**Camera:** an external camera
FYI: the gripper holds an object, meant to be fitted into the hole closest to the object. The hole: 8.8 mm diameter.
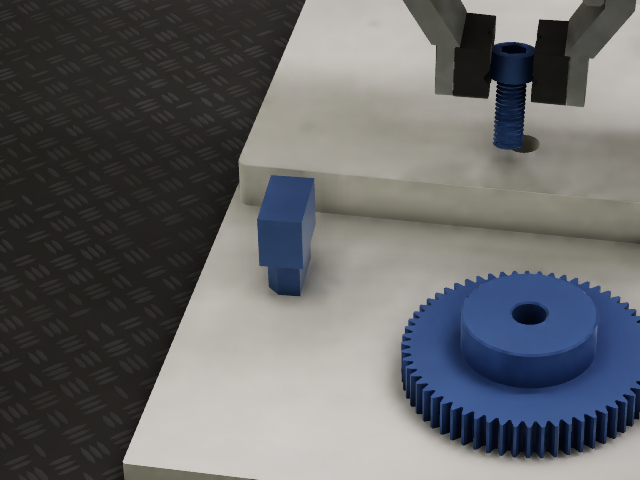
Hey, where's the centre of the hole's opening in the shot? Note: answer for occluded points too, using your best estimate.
(523, 143)
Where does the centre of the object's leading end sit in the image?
(507, 144)
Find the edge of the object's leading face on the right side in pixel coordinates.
(522, 145)
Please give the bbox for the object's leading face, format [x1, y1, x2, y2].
[492, 139, 522, 150]
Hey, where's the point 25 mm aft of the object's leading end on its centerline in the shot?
(513, 58)
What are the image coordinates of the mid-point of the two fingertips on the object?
(511, 92)
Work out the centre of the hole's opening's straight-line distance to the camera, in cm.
63.9 cm
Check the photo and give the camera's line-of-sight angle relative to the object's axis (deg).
68°
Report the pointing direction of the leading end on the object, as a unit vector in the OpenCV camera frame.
[-0.03, 0.91, 0.42]
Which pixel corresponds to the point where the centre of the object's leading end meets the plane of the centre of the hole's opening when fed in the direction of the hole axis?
(507, 156)
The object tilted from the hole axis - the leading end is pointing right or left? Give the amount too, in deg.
Left, 2°
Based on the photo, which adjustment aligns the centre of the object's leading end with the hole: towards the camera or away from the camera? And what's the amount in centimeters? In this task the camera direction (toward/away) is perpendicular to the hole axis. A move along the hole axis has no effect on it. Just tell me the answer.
Away, 0.69 cm
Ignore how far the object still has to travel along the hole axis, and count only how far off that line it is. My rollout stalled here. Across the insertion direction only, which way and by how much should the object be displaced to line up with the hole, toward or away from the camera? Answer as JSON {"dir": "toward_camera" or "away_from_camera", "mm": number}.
{"dir": "away_from_camera", "mm": 6.9}
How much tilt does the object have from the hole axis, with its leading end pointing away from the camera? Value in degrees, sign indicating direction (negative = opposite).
-11
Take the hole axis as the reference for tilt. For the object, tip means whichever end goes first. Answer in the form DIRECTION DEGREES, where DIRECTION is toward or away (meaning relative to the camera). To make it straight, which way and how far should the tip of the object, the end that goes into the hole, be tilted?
away 11
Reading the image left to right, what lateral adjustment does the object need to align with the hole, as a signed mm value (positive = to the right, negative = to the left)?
+4.3 mm
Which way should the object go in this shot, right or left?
It should go right.
